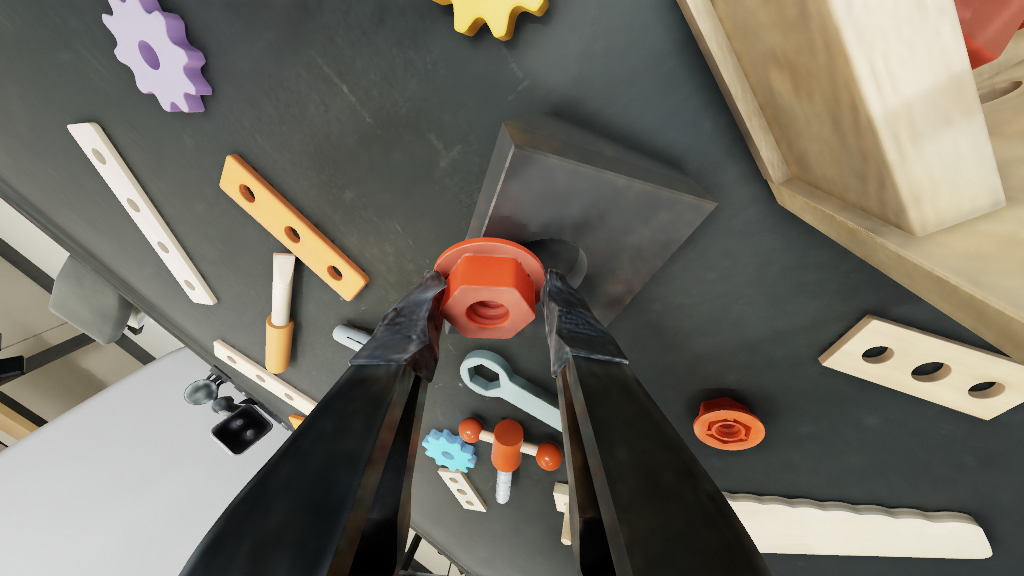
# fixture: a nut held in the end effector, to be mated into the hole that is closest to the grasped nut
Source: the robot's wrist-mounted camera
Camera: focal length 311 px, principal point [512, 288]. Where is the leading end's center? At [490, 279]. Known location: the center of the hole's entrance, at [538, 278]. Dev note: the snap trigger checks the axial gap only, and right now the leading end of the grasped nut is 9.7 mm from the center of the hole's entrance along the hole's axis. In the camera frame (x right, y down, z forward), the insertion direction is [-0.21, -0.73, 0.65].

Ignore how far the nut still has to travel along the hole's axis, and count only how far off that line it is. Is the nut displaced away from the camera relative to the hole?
No

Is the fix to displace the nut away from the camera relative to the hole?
Yes

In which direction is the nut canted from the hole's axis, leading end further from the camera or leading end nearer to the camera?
Further

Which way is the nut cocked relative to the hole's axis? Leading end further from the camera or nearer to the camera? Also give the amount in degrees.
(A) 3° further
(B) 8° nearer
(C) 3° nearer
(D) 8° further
A

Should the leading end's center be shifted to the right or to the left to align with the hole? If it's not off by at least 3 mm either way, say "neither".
Right

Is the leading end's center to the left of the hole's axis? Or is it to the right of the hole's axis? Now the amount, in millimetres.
Left, 15.7 mm

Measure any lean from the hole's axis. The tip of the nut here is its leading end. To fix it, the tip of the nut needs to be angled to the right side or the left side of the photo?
It needs to be angled to the left side.
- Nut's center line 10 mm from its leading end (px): [488, 305]
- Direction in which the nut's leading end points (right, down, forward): [0.00, -0.75, 0.66]
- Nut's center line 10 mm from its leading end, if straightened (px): [495, 304]
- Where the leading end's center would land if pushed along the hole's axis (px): [485, 258]
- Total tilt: 12°
